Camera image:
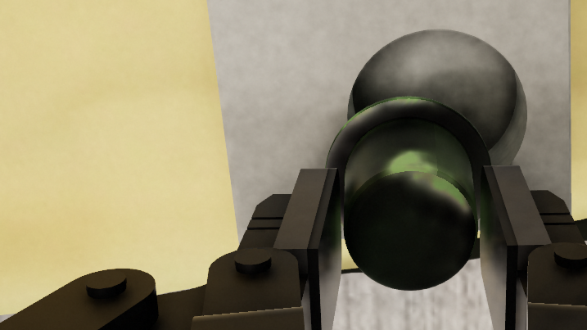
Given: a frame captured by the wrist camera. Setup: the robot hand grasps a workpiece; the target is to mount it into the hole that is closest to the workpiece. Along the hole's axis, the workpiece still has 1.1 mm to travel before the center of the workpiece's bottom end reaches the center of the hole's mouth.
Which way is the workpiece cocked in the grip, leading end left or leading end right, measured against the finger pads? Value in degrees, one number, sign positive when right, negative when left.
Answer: 0
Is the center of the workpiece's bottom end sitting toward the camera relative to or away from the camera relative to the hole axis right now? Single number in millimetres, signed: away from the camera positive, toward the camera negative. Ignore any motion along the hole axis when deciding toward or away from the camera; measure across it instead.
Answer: 11.9
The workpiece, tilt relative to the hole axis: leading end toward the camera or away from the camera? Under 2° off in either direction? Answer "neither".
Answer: neither
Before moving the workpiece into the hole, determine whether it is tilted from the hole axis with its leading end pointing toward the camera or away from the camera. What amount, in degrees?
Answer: 1° away
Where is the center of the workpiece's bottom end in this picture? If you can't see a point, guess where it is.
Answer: [408, 176]
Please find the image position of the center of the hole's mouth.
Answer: [437, 117]
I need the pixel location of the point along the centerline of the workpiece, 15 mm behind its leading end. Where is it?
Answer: [409, 203]
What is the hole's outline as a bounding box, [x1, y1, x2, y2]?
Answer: [347, 29, 527, 200]
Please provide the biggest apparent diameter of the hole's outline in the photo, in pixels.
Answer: 180
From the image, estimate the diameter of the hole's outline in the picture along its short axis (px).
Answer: 170
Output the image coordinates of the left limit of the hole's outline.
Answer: [347, 122]
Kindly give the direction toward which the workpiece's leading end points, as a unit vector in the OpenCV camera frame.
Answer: [-0.03, -0.27, 0.96]
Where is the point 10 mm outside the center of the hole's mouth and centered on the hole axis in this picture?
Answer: [439, 133]
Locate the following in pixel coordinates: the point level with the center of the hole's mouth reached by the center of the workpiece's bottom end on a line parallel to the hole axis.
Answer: [408, 174]
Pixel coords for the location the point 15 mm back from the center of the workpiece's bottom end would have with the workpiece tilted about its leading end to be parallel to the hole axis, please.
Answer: [408, 205]
